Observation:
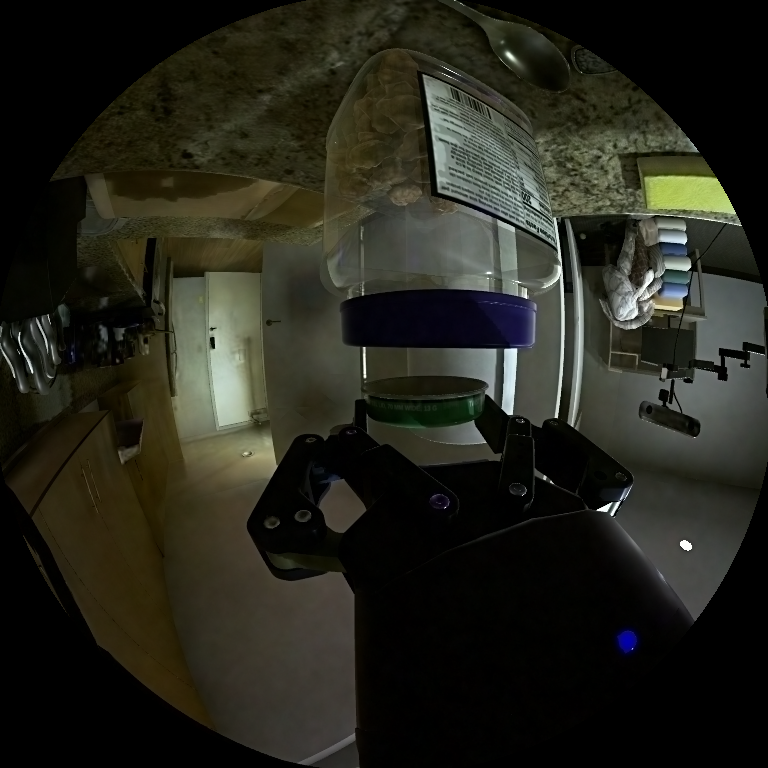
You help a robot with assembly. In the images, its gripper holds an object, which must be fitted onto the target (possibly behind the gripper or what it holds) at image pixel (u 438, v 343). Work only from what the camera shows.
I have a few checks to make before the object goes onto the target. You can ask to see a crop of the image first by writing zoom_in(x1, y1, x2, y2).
zoom_in(150, 110, 610, 570)
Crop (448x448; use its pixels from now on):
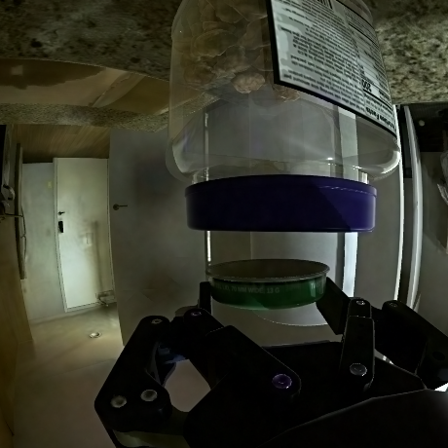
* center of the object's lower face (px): (267, 266)
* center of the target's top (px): (280, 227)
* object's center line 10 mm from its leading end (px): (267, 282)
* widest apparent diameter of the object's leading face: 125 px
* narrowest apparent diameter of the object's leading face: 20 px
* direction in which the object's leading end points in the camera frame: [-0.04, -0.99, -0.15]
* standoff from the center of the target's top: 23 mm
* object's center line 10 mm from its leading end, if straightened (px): (267, 282)
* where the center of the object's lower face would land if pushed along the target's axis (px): (267, 228)
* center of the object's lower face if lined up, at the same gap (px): (280, 264)

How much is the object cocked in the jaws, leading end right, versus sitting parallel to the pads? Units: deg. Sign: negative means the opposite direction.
-1

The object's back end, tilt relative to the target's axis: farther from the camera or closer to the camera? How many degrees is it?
1° closer

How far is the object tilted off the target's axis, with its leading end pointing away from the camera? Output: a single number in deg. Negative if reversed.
+1
